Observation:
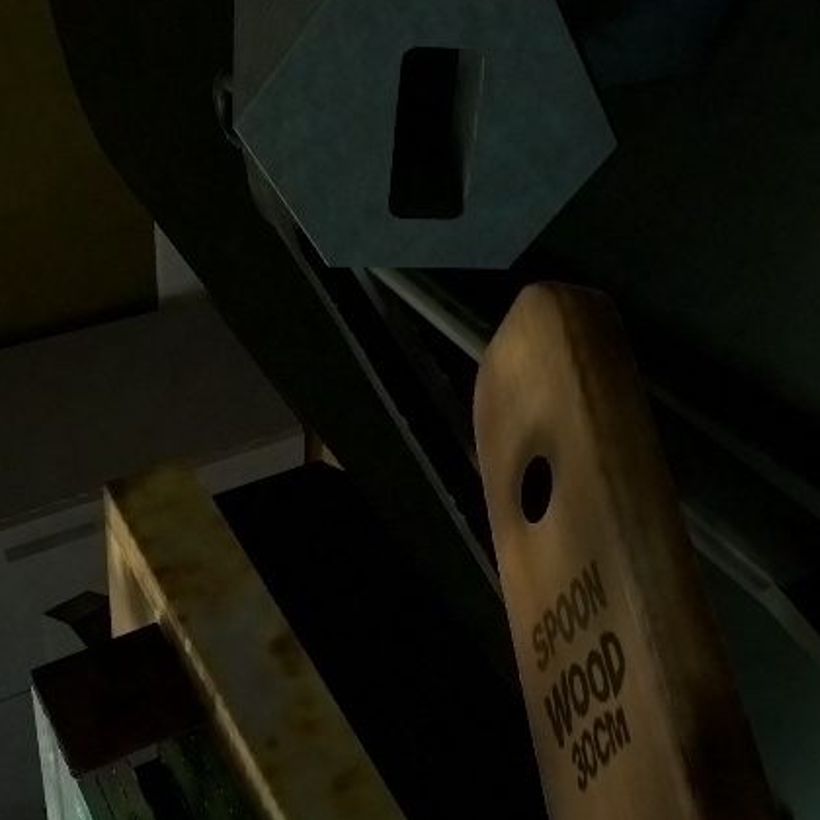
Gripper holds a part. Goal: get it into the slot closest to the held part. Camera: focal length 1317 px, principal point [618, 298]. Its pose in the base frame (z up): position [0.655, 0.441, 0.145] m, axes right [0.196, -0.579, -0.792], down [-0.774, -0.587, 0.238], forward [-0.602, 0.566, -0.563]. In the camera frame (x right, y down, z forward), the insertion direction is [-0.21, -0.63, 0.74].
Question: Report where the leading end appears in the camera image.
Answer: [531, 319]

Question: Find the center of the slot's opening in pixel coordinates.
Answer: [435, 137]

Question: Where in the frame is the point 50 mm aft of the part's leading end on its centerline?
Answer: [648, 790]

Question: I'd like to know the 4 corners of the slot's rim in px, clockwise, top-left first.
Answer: [402, 45], [487, 50], [464, 220], [386, 218]

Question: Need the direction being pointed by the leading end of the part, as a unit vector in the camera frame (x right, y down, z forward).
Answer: [-0.23, -0.72, 0.65]

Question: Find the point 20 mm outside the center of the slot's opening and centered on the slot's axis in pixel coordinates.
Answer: [455, 240]

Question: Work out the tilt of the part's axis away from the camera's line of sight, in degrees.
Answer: 49 degrees

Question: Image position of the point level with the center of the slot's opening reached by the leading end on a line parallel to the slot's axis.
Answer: [490, 158]

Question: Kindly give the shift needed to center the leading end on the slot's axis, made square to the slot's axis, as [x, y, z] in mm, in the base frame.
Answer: [2.4, 2.8, 6.3]

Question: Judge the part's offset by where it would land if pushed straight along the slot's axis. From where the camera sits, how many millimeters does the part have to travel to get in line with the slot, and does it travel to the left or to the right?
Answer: 6 mm, to the left

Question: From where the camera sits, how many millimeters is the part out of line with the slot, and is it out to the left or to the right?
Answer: 6 mm, to the right

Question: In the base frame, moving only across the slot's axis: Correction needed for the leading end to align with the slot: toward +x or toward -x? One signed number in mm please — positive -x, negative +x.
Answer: -2

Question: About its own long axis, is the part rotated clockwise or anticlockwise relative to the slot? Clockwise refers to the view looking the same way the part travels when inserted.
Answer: clockwise

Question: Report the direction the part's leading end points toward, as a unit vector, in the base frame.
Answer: [0.12, 0.92, -0.36]

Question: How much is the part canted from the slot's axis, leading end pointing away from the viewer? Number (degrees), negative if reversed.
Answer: -7

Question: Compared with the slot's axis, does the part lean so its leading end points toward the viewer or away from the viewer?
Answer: toward

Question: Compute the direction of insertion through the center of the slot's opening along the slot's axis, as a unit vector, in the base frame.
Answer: [0.00, 0.92, -0.40]

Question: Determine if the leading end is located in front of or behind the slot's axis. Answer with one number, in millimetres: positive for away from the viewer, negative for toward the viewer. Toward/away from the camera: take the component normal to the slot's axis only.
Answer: +4

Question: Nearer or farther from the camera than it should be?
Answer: farther
